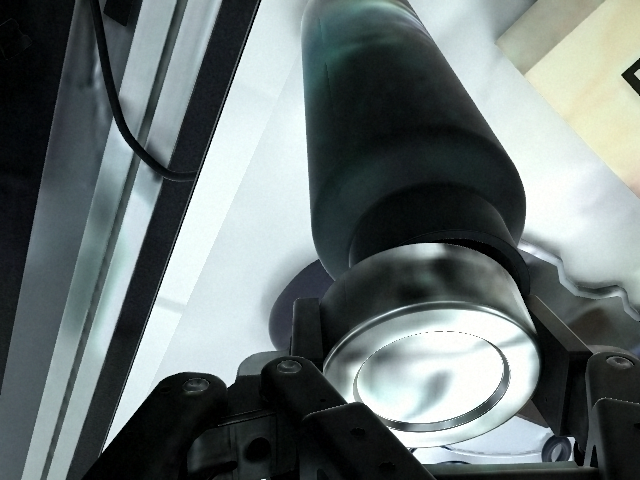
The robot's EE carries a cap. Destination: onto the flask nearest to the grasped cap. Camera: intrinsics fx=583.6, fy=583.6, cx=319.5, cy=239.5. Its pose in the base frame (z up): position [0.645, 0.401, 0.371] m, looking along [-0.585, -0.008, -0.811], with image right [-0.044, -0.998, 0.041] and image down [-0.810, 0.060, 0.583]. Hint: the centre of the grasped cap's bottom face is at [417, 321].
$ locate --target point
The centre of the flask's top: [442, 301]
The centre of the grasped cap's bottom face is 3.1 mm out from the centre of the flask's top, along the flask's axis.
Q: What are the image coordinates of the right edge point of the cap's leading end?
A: [520, 297]

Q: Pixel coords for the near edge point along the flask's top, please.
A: [424, 233]

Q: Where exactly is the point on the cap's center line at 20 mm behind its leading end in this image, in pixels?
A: [429, 379]

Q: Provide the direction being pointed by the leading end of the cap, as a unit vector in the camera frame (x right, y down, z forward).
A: [-0.03, -0.61, 0.79]

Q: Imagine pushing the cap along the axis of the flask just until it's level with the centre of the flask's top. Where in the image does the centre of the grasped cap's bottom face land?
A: [415, 314]

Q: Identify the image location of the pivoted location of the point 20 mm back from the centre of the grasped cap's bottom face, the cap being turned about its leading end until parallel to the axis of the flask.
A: [431, 377]

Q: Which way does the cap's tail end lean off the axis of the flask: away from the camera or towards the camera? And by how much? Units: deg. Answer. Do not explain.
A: away, 2°

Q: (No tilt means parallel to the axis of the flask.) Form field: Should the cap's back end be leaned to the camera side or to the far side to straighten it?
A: The back end should be leaned 2° to the camera side.

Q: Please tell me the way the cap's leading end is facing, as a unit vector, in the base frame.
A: [0.03, -0.01, -1.00]

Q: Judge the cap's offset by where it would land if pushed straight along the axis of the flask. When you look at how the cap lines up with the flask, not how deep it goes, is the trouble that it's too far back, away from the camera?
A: Yes

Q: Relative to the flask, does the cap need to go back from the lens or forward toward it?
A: Forward toward the lens, 2 mm.

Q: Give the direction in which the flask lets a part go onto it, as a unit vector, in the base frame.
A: [0.00, 0.00, -1.00]

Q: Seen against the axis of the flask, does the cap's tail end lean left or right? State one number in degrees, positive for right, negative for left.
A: -1

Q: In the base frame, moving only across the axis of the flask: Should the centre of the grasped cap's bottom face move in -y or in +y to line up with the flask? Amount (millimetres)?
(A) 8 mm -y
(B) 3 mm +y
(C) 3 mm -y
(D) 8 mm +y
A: A

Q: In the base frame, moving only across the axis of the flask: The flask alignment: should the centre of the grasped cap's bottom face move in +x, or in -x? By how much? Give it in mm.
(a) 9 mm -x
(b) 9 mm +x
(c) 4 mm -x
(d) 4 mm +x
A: d

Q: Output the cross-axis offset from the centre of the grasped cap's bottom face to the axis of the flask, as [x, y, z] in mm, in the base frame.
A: [4.1, -7.5, 0.0]

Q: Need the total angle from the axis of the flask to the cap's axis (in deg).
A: 2°
